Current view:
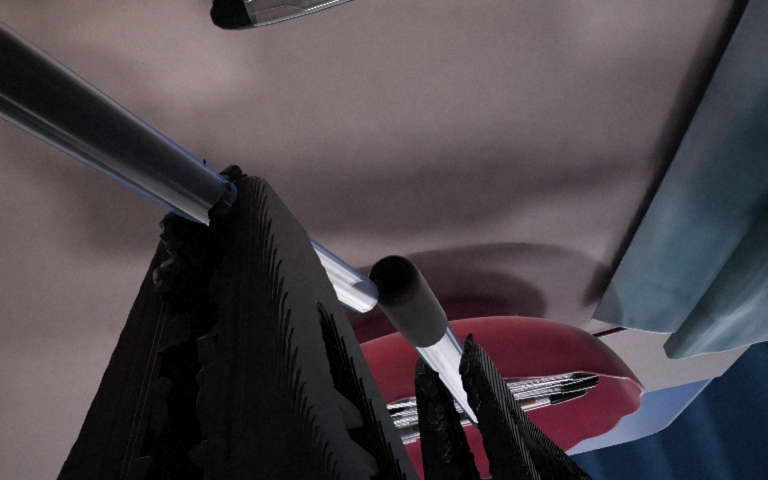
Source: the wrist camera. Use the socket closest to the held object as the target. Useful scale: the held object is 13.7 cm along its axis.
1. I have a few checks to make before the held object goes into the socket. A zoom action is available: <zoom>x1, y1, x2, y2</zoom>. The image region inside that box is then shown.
<zoom>260, 160, 500, 400</zoom>
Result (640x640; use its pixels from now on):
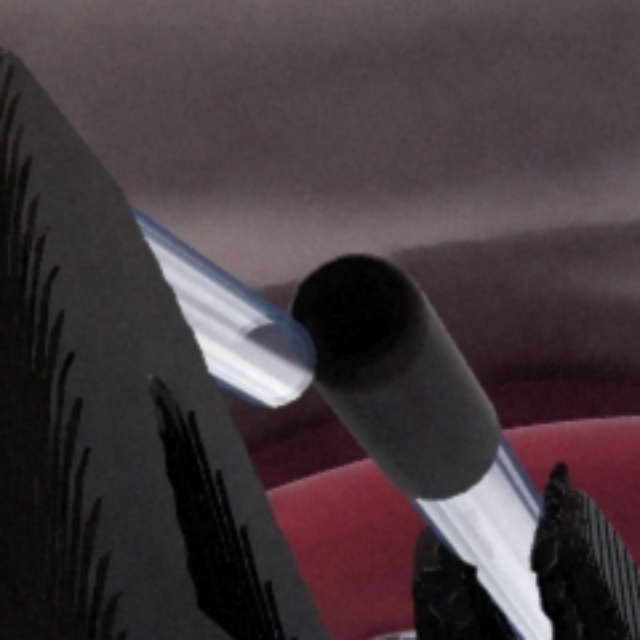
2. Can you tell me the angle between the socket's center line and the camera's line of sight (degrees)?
27
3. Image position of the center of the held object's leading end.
(271, 360)
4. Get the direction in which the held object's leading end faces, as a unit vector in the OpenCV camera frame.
[0.25, 0.23, 0.94]
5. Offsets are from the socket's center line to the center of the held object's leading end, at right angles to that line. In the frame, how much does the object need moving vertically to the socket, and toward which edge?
7.7 mm, toward the top edge
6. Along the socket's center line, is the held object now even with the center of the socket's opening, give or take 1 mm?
no
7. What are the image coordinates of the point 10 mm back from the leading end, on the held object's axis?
(222, 330)
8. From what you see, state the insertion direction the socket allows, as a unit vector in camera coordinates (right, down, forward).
[0.27, 0.41, 0.87]
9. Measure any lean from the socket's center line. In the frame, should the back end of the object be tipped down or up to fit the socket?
up
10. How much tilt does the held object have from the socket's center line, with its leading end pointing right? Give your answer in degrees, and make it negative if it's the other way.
-1
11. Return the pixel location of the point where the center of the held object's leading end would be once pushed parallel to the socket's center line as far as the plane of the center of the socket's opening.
(324, 426)
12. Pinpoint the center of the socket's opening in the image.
(350, 313)
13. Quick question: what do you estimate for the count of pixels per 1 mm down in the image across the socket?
14.1
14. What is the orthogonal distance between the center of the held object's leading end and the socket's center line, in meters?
0.0079
